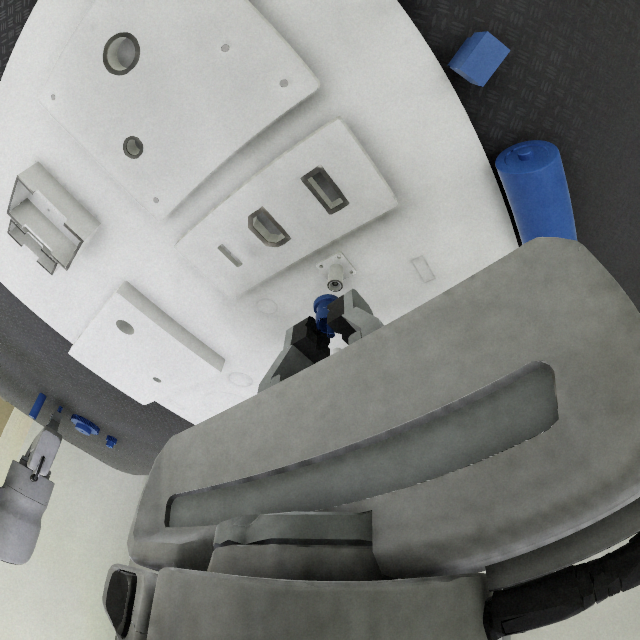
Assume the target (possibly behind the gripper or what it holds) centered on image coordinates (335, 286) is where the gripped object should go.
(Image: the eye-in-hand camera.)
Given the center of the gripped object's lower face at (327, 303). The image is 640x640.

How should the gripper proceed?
Tilt the gripped object's tail end 9.1° left, pivoting on its leading end. Shift the gripped object 3.4 mm right and 3.3 mm towards the camera. Then slide it straight on.

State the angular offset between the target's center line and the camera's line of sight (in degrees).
40.4°

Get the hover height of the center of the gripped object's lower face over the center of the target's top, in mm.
10.7 mm

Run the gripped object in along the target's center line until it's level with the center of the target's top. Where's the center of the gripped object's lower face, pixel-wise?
(328, 290)

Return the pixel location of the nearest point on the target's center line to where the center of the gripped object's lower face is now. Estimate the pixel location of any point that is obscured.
(333, 299)

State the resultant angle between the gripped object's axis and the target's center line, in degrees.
9.1°
